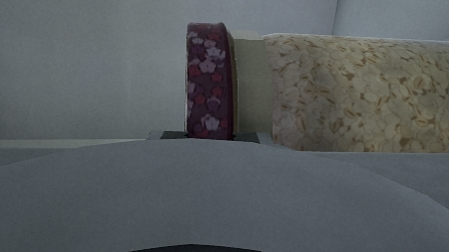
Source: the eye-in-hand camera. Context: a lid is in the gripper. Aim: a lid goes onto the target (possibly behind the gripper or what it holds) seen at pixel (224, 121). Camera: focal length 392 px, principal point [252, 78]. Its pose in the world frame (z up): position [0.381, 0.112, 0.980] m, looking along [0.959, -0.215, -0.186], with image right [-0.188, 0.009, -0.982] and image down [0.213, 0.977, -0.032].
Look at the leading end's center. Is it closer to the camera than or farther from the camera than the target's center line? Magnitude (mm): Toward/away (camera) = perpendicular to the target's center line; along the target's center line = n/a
Can't tell exactly from this view: probably between 3.0 mm closer and 16.0 mm farther. A closer look or another angle would help.
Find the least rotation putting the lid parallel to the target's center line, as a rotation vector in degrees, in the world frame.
[1, -1, 0]
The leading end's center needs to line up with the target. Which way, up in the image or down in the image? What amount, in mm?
0.5 mm up
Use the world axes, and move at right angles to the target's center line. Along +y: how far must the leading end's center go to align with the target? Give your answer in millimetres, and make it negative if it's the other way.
-0.5
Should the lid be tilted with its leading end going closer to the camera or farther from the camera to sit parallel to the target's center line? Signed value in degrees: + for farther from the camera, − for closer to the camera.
+1
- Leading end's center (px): [221, 122]
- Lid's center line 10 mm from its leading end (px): [201, 122]
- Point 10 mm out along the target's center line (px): [205, 121]
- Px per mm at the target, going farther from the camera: 0.2
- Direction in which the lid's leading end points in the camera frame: [0.98, 0.02, 0.18]
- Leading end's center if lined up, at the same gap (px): [221, 121]
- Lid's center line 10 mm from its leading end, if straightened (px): [201, 122]
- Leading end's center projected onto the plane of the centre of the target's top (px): [224, 122]
